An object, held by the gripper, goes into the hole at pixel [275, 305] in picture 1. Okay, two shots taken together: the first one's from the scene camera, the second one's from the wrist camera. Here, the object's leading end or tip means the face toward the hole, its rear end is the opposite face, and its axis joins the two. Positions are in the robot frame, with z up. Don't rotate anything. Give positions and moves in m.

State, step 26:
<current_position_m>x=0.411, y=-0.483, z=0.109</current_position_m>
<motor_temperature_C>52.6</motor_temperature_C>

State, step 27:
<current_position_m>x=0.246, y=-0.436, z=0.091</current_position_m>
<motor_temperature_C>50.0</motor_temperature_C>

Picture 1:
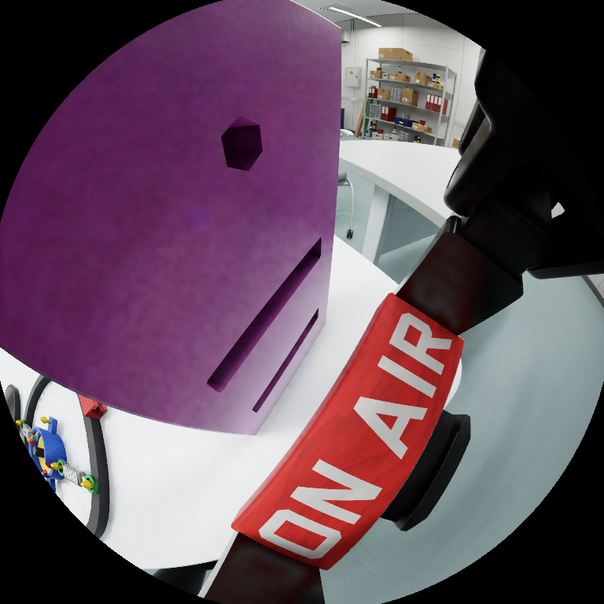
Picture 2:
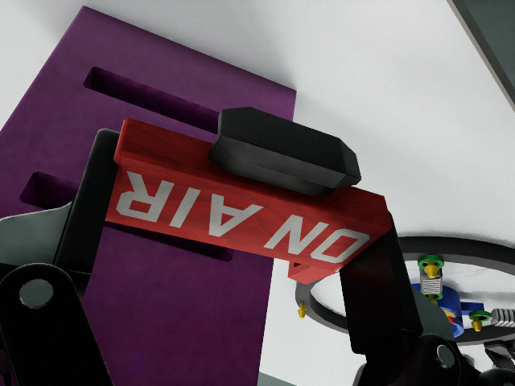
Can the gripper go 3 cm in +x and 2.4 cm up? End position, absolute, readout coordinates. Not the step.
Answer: x=0.276, y=-0.436, z=0.115

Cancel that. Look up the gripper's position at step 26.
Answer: x=0.411, y=-0.483, z=0.109
